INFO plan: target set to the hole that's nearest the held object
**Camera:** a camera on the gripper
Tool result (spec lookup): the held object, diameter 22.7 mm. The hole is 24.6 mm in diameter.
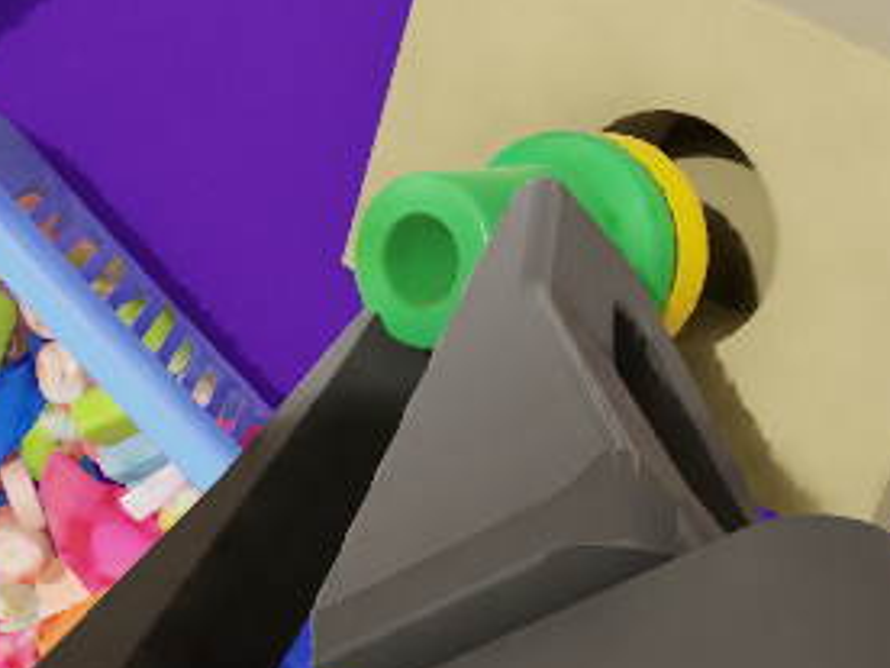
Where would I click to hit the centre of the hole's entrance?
(665, 232)

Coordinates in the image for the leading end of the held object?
(609, 247)

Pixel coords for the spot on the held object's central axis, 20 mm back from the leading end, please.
(494, 255)

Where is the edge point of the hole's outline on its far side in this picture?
(568, 265)

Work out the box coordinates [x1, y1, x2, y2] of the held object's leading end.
[515, 133, 710, 360]

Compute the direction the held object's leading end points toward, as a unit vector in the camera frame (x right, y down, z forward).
[0.58, -0.07, 0.81]

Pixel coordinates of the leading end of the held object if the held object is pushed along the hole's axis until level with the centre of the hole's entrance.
(643, 235)

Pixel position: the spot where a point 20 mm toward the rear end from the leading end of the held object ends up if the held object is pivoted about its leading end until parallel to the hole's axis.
(497, 286)

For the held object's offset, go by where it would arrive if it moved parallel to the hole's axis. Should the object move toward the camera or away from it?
toward

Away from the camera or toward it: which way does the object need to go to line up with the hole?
toward
